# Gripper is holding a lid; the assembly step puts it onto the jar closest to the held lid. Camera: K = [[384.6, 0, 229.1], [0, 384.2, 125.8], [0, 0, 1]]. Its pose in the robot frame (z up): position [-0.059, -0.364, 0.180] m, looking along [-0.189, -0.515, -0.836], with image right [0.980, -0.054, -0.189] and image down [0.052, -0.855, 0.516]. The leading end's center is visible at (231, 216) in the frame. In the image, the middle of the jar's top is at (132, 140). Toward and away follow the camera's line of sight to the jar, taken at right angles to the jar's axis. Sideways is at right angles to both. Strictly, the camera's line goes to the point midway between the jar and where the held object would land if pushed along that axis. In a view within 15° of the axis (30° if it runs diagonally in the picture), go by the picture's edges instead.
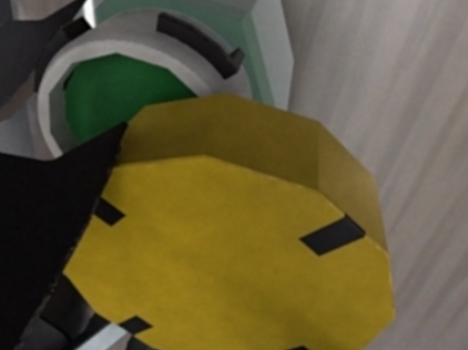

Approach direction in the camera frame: [0.19, -0.52, 0.84]
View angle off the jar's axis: 41.8°
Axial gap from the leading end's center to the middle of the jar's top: 2 mm
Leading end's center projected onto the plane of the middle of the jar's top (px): (233, 208)
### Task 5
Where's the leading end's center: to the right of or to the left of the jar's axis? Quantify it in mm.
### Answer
26 mm right
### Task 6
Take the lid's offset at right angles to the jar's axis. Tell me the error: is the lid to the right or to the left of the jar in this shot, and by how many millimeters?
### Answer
To the right, 26 millimeters
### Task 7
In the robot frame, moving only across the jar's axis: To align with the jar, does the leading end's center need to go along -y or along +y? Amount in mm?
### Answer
17 mm +y
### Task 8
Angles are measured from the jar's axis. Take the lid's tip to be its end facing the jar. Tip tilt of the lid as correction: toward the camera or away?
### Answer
As correction, the tip should be tilted 2.9° away from the camera.
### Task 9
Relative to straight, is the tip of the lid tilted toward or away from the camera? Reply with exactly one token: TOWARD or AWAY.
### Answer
TOWARD
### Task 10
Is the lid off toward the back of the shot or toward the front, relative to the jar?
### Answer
Toward the back
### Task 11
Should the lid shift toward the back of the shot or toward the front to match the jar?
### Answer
Toward the front
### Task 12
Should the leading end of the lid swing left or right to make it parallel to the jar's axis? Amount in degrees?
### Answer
1.4° right
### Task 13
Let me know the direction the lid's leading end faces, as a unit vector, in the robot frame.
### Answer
[0.00, 0.06, -1.00]
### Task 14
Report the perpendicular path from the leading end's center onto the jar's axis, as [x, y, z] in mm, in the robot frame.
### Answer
[-21.0, 17.1, 0.0]
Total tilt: 3.2°
